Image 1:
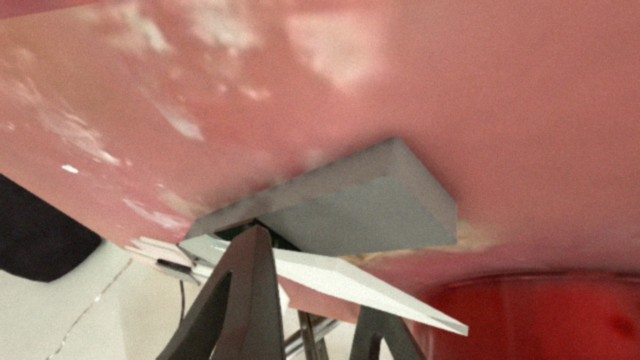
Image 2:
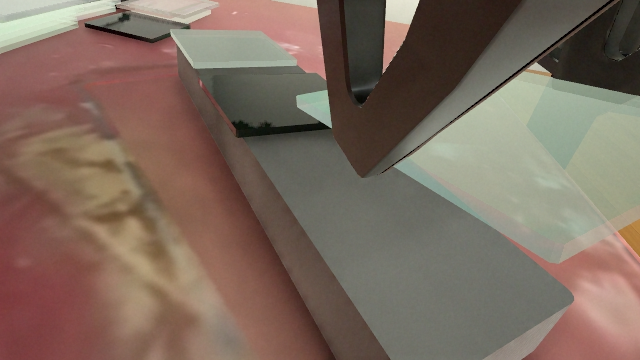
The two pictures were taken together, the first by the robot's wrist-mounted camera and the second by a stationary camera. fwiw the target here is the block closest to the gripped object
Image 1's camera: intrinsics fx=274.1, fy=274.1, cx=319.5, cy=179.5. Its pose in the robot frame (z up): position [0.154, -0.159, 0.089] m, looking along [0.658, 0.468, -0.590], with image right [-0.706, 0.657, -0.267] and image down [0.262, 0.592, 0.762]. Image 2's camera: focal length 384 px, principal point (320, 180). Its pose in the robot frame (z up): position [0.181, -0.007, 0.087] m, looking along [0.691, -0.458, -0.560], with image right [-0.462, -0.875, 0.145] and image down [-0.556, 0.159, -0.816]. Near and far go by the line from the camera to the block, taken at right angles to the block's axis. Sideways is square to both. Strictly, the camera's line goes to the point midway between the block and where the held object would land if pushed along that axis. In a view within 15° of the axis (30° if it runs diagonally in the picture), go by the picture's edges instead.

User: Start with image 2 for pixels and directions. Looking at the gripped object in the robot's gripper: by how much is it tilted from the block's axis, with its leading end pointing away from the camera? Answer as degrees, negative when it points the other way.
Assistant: -1
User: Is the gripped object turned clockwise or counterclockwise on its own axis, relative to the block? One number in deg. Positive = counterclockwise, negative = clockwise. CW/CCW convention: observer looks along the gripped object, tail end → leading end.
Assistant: -1
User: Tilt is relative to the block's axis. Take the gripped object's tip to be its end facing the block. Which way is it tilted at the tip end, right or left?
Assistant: right
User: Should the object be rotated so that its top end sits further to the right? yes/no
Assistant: yes
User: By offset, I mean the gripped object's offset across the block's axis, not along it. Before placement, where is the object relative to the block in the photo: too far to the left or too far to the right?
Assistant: It's too far to the right.
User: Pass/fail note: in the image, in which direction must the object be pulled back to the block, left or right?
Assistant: Left
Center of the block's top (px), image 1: (342, 228)
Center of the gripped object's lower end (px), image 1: (329, 279)
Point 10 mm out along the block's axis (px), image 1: (338, 246)
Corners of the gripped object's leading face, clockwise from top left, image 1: (213, 238), (343, 258), (468, 327), (323, 287)
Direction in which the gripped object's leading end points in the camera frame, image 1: [0.32, -0.86, 0.40]
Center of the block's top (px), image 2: (383, 206)
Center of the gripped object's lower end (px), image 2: (498, 121)
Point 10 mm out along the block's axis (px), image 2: (391, 177)
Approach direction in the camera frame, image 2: [-0.15, 0.82, 0.56]
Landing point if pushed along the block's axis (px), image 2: (451, 226)
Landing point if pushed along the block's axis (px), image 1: (347, 209)
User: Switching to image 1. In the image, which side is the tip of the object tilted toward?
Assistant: Right
